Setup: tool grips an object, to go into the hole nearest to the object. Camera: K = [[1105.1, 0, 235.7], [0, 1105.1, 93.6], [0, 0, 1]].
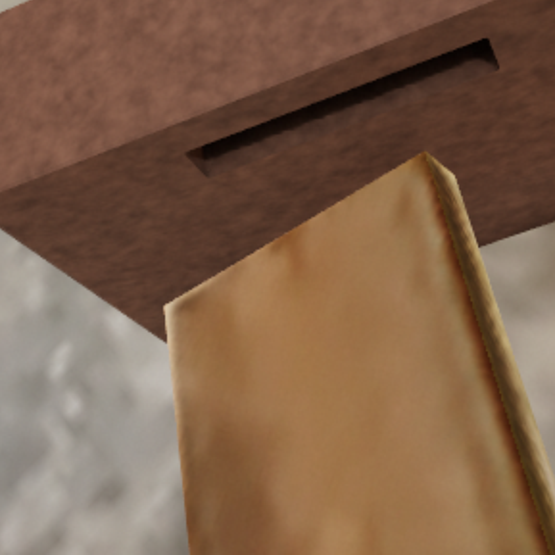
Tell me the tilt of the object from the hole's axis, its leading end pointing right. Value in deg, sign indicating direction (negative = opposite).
1

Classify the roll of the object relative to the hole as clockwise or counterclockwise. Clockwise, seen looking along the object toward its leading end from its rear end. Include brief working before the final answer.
Across its leading end, its midline runs from [180, 315] to [438, 157]
Matched to the hole, that would run from [155, 295] to [458, 182]
So it's rolled about 16° counterclockwise
Answer: Counterclockwise

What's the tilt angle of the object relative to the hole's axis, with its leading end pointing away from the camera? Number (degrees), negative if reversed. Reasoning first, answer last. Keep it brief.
If it were straight, the object would be seen about 64° from end-on
It's seen about 52° from end-on
Its rear end leans 64 - 52 = 12° closer to the camera, so its leading end points farther from the camera
Answer: 12

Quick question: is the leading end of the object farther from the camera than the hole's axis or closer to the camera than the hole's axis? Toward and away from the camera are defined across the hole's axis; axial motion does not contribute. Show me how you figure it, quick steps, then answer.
Leading end at [301, 240], hole at [340, 111]
Gap along the axis ≈ 17.5 mm
Pushed straight in, it lands at [276, 134]
Its miss has a component of 6.0 px farther from the camera
Scale that way ≈ 3.72 px/mm
Offset = 6.0 / 3.72 = 1.6 mm
Answer: Farther

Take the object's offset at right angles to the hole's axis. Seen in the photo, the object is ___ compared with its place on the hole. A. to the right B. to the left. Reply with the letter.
B

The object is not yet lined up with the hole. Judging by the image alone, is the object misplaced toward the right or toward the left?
Toward the left
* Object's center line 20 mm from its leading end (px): [328, 369]
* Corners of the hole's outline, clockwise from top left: [183, 153], [487, 36], [500, 69], [208, 178]
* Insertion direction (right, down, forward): [-0.18, -0.80, 0.57]
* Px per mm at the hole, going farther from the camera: 3.8
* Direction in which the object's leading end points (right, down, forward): [-0.12, -0.69, 0.71]
